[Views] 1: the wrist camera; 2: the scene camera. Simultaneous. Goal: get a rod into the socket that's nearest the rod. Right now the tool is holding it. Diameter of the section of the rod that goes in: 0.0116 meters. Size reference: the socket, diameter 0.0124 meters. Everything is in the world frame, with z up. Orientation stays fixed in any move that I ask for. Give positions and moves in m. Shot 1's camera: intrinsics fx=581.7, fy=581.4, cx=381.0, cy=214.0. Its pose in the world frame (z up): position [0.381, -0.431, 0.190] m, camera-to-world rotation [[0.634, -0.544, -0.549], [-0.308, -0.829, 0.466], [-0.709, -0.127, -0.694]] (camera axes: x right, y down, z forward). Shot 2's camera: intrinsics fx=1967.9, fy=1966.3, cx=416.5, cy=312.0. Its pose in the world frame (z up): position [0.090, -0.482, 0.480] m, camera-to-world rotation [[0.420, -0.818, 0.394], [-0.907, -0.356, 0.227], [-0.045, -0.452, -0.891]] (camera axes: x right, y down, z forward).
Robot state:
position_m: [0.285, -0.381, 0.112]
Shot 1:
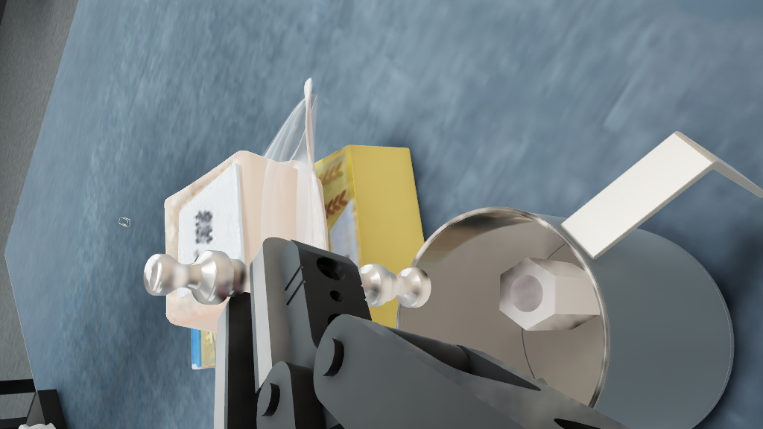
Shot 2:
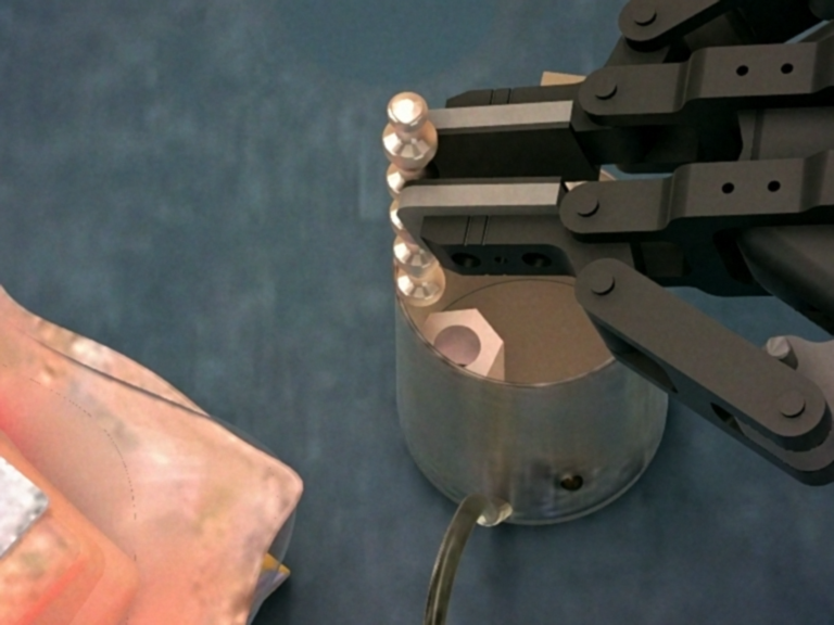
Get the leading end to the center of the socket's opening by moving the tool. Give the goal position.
[0.293, -0.386, 0.068]

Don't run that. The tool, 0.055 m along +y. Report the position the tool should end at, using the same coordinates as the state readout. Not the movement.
[0.285, -0.326, 0.112]
